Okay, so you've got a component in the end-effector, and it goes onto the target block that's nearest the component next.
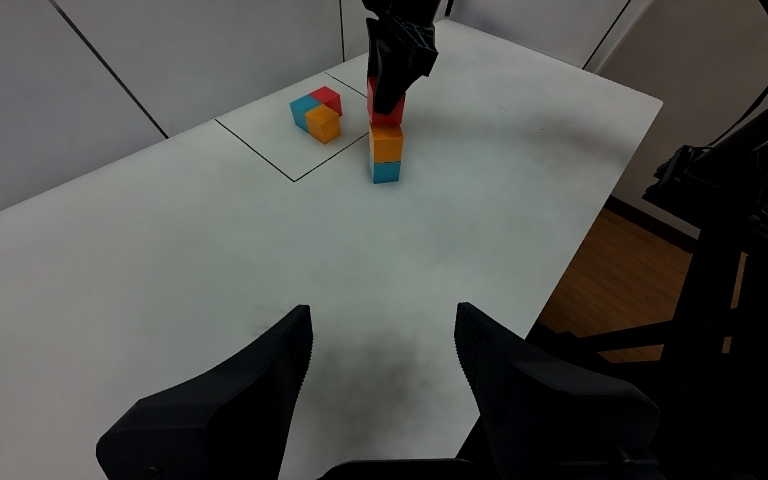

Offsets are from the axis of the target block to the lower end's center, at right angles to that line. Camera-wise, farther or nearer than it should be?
Farther
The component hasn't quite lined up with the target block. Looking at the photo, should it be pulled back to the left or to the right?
It should be pulled back to the right.
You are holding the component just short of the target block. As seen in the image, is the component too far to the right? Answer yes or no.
No
